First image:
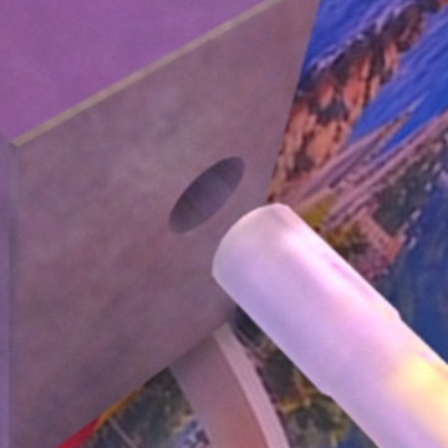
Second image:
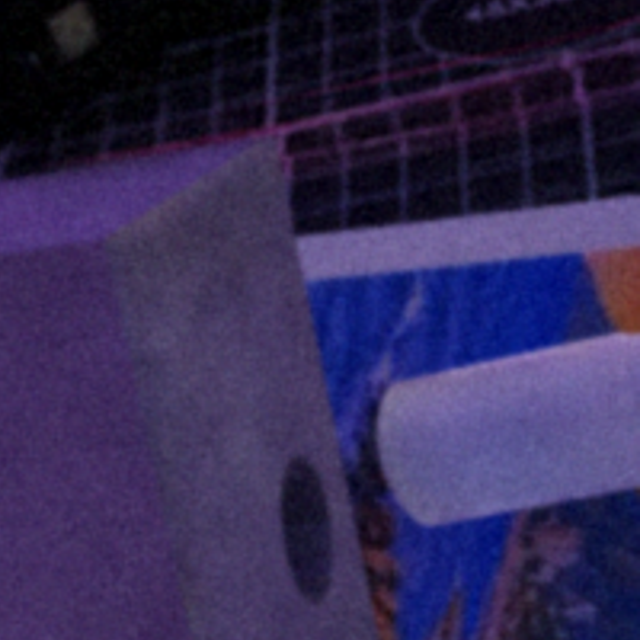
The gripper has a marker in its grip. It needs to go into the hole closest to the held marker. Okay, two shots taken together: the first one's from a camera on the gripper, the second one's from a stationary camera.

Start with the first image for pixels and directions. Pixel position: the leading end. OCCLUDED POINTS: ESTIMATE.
[246, 238]
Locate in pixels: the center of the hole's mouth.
[207, 195]
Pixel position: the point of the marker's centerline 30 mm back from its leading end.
[401, 392]
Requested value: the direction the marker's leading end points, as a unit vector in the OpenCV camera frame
[-0.64, -0.57, 0.52]
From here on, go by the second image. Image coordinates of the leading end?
[401, 456]
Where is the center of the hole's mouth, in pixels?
[307, 529]
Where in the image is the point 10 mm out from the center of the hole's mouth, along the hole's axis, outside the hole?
[407, 520]
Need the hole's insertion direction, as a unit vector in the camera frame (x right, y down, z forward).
[-0.84, 0.13, 0.53]
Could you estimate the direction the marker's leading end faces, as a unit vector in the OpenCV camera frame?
[-0.77, 0.23, 0.60]
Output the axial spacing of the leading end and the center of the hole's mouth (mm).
12.2 mm
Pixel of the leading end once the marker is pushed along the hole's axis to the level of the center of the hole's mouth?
[278, 469]
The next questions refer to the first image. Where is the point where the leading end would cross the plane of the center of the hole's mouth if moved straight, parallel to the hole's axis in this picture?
[188, 179]
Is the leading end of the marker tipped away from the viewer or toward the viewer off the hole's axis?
Away
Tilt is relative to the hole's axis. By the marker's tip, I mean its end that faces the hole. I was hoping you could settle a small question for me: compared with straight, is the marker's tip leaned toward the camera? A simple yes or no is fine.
No
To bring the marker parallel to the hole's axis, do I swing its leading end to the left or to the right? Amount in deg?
Right, 0.1°
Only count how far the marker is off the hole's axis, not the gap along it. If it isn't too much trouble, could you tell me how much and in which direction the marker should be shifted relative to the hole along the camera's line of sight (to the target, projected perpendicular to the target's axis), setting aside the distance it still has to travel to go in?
9.0 mm away from the camera
